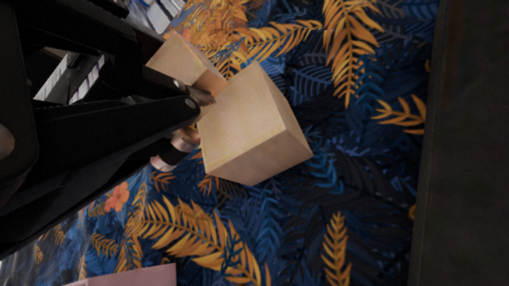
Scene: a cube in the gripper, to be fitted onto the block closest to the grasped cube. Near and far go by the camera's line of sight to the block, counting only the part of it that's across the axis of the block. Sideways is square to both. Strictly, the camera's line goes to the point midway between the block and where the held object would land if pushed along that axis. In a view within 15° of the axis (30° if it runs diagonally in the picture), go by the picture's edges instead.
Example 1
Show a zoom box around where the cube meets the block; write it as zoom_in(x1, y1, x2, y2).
zoom_in(120, 10, 370, 260)
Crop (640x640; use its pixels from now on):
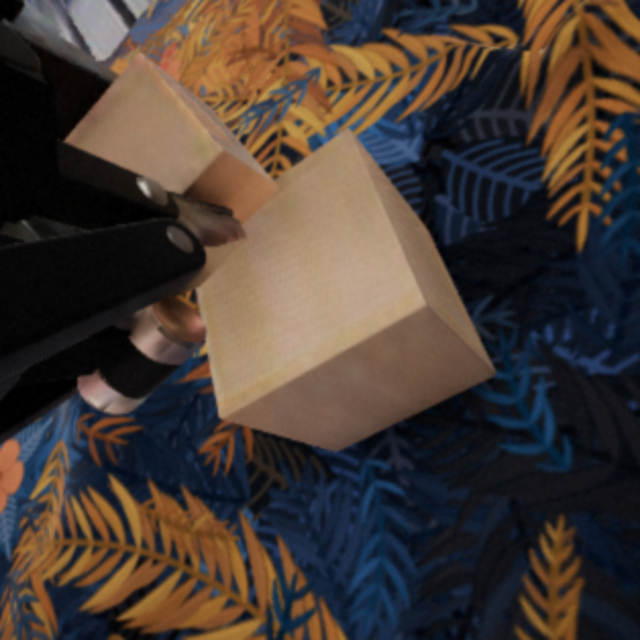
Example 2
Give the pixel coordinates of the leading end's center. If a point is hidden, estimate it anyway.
(205, 188)
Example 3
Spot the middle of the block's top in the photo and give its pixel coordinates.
(285, 267)
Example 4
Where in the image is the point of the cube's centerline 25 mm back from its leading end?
(146, 159)
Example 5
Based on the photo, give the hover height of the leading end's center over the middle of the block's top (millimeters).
15 mm
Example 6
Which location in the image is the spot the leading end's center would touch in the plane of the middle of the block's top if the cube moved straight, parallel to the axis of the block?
(243, 217)
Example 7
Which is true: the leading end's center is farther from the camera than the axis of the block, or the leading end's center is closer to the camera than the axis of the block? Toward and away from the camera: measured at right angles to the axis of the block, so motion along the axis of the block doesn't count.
farther
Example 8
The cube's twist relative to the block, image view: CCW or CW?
CCW
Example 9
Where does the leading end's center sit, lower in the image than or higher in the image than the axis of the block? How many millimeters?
higher, 4 mm
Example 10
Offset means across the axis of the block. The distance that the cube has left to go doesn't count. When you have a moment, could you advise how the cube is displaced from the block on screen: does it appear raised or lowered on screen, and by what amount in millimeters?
Raised, 4 mm
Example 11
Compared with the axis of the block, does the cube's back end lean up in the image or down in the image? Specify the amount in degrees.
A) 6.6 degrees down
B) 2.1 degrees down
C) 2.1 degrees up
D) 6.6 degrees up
A
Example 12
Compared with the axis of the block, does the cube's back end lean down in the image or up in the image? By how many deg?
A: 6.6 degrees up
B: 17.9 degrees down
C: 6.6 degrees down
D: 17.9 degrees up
C
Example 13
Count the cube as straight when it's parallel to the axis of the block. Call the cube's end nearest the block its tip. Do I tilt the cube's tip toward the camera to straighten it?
Yes.
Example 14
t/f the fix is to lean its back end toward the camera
false
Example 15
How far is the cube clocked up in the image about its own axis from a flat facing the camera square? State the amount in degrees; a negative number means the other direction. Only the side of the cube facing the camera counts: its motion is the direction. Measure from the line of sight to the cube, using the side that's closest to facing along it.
-21.7
